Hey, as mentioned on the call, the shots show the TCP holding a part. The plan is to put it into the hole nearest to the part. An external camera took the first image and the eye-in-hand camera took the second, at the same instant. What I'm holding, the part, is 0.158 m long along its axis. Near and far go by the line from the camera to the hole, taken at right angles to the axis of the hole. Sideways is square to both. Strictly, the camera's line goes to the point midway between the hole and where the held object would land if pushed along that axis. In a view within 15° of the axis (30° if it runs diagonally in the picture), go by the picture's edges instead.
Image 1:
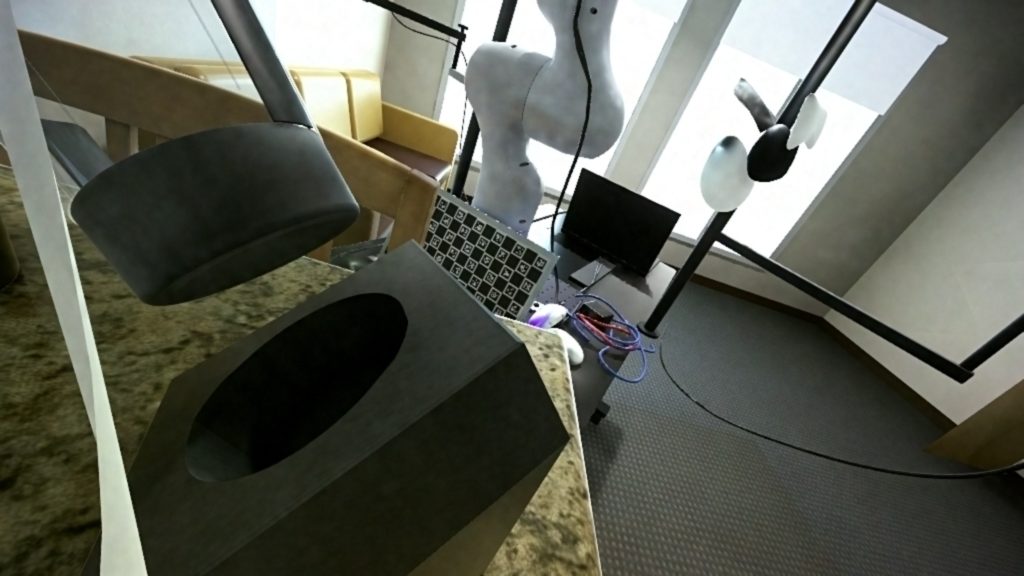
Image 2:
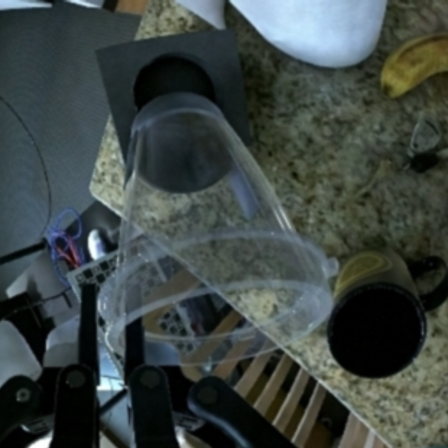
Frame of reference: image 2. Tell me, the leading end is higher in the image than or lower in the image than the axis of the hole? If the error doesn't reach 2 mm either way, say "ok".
Lower
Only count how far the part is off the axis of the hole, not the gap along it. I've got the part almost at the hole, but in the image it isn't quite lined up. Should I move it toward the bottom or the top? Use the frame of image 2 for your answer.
top
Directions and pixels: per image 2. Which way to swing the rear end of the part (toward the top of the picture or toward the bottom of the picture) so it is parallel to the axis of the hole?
Up
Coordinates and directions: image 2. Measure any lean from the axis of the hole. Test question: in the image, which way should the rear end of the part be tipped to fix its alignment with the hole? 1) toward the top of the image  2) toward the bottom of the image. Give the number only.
1
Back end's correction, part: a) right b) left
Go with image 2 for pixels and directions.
b
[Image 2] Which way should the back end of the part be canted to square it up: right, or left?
It should be canted left.
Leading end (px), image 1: [269, 257]
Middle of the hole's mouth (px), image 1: [302, 366]
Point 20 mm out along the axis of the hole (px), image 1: [260, 325]
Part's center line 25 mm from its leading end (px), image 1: [227, 194]
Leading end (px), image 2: [179, 133]
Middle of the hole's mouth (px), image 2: [179, 95]
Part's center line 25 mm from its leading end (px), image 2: [184, 151]
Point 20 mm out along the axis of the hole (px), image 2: [182, 95]
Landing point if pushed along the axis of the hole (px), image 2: [175, 128]
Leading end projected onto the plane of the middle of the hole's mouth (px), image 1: [321, 316]
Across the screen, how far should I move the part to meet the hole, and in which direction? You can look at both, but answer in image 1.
16 mm to the left
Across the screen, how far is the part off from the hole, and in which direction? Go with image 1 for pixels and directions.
16 mm to the right
